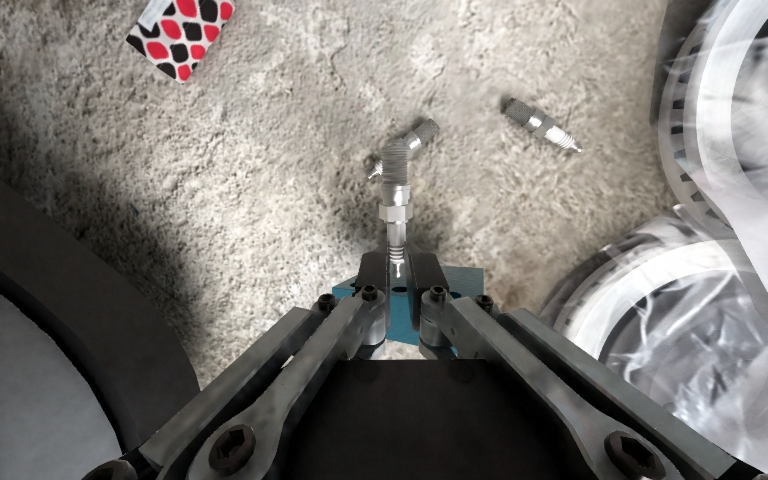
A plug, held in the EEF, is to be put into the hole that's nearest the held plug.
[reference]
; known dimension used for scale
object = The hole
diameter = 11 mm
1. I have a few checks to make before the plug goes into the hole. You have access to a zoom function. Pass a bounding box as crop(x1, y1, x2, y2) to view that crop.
crop(340, 210, 440, 310)
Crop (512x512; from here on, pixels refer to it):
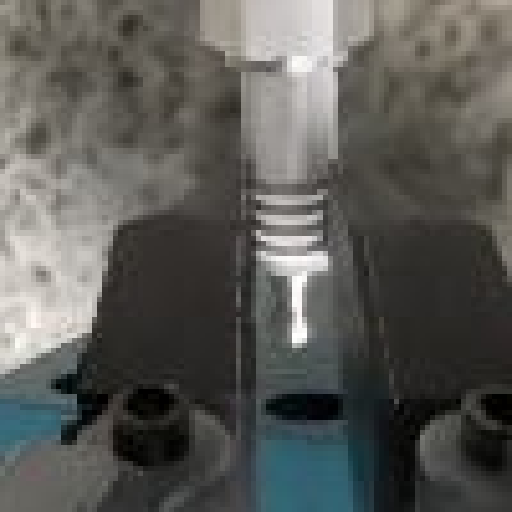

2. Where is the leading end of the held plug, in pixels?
(294, 333)

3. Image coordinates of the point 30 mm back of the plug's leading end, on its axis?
(287, 92)

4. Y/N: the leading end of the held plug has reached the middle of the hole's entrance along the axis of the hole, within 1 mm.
No

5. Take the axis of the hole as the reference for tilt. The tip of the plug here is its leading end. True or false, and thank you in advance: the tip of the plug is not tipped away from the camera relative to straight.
False

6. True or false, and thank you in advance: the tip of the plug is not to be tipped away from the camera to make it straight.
True

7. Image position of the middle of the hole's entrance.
(309, 406)

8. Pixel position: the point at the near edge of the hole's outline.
(310, 422)

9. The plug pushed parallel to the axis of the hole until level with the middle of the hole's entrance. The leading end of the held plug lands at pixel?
(296, 406)

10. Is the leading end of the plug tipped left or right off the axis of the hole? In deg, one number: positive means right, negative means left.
0

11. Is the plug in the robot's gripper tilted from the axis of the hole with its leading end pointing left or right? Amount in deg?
0 degrees
